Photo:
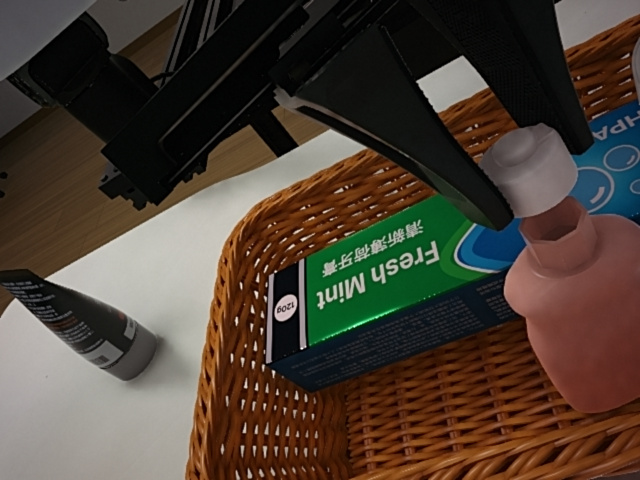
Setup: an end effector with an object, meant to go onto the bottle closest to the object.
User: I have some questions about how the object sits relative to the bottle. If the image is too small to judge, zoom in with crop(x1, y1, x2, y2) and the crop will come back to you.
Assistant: crop(470, 130, 640, 300)
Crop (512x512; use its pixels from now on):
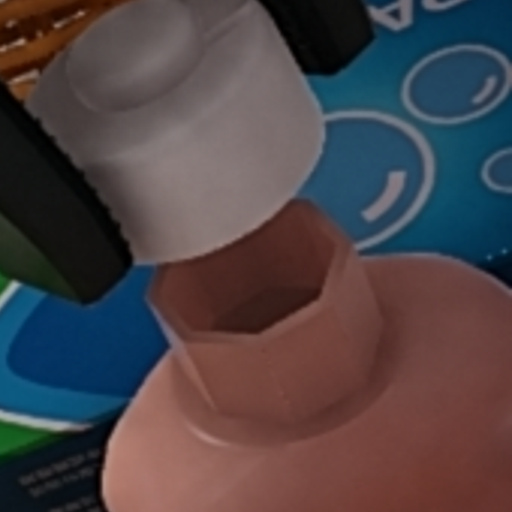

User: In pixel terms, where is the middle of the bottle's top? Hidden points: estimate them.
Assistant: (244, 269)

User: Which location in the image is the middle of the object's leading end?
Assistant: (199, 176)

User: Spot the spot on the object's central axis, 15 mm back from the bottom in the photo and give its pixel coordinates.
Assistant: (132, 68)

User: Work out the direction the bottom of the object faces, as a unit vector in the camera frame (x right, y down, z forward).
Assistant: [0.61, 0.65, 0.46]

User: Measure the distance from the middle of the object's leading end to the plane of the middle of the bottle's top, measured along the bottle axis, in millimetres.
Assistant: 10.1 mm

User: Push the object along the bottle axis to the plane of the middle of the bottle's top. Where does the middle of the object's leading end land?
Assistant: (227, 238)

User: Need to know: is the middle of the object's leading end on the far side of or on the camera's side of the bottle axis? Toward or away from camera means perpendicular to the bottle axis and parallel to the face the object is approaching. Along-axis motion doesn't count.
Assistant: Far side

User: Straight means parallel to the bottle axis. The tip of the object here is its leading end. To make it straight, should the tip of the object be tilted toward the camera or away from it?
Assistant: The tip should be tilted 8° away from the camera.

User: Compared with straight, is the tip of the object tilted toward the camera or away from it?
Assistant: The tip is tilted 8° toward the camera.

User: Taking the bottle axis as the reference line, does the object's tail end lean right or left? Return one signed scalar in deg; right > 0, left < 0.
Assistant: -6

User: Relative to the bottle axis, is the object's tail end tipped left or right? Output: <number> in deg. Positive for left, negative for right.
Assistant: 6
